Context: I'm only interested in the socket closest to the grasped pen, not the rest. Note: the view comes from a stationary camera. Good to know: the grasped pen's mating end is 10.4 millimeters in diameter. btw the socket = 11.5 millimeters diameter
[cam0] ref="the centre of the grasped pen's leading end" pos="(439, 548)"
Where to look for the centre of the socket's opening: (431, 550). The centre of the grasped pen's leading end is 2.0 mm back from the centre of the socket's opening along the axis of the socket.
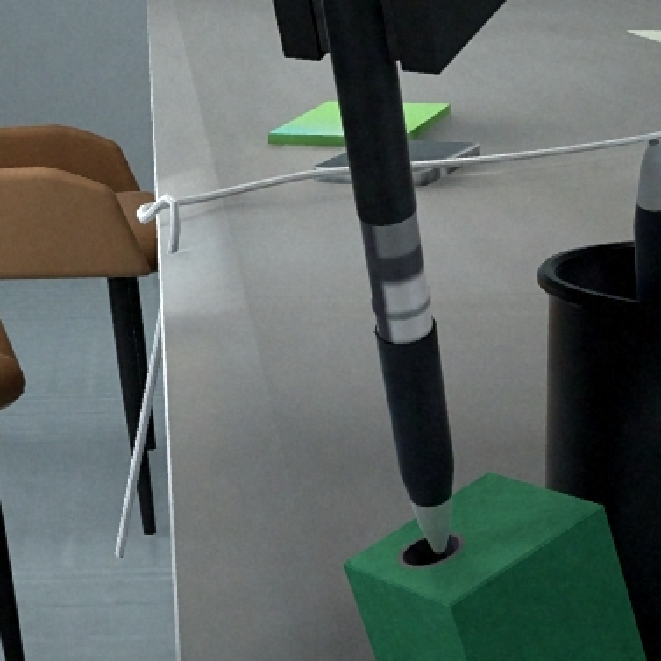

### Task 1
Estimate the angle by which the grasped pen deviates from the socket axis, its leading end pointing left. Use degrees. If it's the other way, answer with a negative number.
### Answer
7

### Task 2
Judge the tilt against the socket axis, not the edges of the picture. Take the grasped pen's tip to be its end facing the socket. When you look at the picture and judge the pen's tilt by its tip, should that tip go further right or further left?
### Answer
The tip should go further right.

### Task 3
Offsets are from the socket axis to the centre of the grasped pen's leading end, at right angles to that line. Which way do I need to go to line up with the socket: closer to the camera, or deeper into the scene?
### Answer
Deeper into the scene.

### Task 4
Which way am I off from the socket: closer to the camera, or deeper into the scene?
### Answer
Closer to the camera.

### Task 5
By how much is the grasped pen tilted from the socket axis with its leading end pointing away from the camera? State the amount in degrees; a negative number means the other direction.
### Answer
14

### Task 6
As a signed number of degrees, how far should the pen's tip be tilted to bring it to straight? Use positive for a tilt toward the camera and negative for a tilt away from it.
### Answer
+14°
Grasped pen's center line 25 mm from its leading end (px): (423, 447)
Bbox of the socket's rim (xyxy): [402, 534, 460, 565]
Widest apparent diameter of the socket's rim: 60 px
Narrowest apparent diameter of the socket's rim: 27 px
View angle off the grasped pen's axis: 49°
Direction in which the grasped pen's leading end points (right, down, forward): [0.14, 0.76, 0.63]
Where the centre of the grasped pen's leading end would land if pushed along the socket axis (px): (442, 557)
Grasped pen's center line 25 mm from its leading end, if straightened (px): (402, 434)
